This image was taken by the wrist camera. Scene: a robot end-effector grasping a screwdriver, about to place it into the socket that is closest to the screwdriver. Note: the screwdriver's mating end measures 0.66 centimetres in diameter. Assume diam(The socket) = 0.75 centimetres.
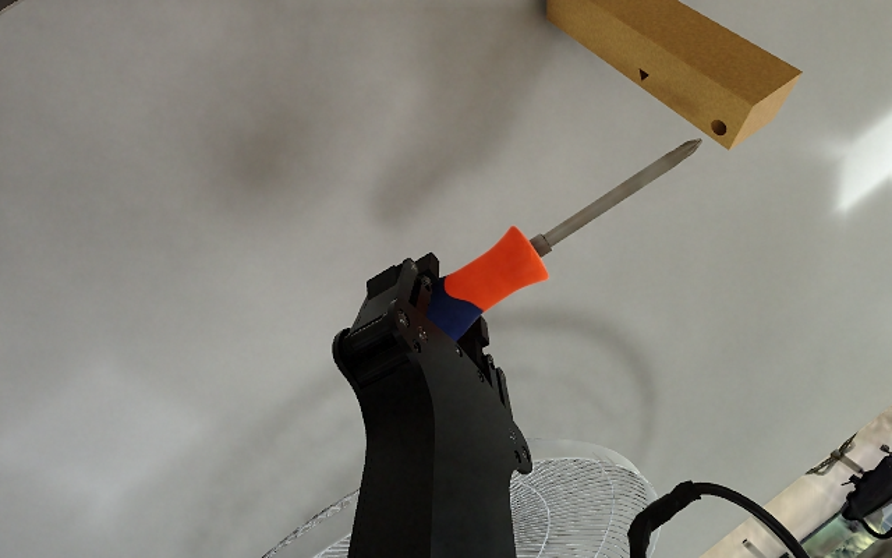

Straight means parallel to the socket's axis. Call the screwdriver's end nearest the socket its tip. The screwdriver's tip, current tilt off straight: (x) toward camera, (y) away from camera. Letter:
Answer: x

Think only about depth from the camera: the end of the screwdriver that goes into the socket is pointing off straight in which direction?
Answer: Toward the camera
